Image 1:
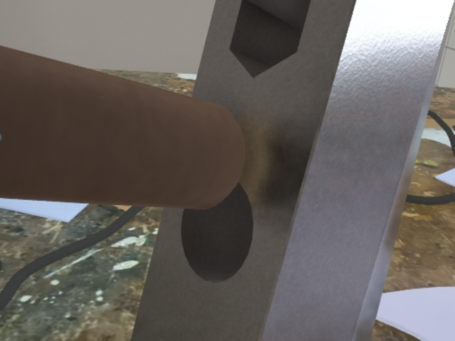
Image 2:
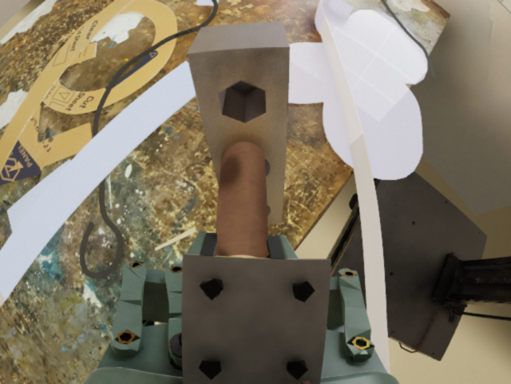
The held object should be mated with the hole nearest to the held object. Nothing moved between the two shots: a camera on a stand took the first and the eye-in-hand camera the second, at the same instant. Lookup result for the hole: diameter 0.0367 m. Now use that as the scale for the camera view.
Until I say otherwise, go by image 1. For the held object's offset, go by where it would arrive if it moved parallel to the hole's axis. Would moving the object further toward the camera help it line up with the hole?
No
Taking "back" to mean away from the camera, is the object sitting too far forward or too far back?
too far forward
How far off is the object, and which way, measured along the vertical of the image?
23.1 mm toward the top
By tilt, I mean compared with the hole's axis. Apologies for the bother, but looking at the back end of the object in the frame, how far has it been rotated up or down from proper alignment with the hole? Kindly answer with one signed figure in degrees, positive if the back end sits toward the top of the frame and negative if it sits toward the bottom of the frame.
-2°
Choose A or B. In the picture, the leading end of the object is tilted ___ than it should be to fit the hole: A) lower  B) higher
B
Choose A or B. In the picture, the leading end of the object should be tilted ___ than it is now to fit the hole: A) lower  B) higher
A
